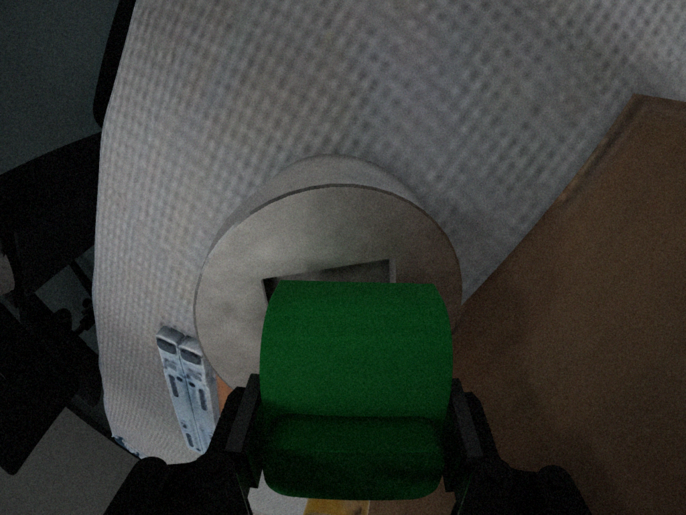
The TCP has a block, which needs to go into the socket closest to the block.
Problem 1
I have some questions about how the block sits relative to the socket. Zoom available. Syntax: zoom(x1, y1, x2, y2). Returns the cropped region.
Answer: zoom(150, 175, 490, 515)
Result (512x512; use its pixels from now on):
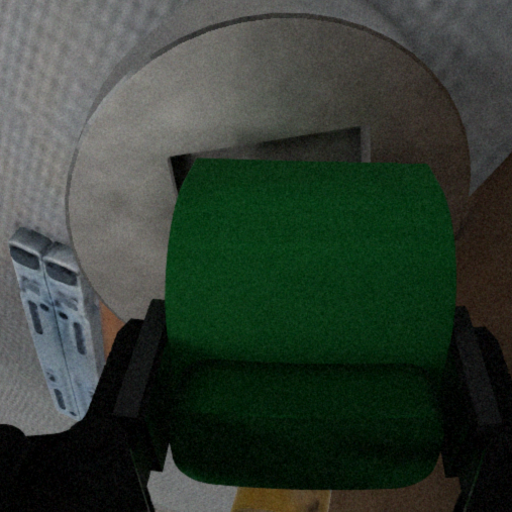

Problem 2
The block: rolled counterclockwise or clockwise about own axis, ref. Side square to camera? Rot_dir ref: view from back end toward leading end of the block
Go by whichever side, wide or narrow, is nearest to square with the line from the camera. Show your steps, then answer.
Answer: Across its leading end, its midline runs from [200, 258] to [416, 263]
Square to the camera, that would run from [201, 261] to [417, 260]
So it's rolled about 2° clockwise
Final answer: Clockwise

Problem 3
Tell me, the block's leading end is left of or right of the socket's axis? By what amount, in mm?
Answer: Right, 4.8 mm

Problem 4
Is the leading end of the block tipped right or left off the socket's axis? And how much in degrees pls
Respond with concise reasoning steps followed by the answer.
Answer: Leading end at [309, 262]
50 mm back along its center line: [308, 389]
If it were straight, that would be at [361, 403]
The difference has a component of 44.8 px left
At about 4.81 px/mm, that's 44.8 / 4.81 = 9.3 mm
Its back end leans asin(9.3 / 50) = 11° that way, so its leading end points right
Final answer: Right, 11°

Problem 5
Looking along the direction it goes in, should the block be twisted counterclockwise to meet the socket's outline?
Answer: Yes.

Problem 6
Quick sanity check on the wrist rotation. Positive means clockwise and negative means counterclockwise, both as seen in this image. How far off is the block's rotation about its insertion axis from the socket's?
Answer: 6°

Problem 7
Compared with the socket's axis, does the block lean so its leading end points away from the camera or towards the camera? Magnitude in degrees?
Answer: Away, 10°

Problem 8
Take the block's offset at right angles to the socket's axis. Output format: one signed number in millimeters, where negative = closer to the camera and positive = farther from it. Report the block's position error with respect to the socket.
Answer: -4.7

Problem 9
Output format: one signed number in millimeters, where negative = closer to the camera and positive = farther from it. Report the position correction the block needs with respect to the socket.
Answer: 4.7

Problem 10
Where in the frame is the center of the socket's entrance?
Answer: [279, 225]

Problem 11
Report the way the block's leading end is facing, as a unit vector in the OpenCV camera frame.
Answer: [0.03, -0.29, 0.96]

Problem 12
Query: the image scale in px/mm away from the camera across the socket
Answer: 2.4

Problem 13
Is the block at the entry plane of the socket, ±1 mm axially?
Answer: No

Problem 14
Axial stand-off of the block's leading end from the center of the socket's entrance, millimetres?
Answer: 28.0 mm

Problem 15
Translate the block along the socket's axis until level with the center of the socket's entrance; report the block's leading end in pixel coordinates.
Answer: [289, 209]
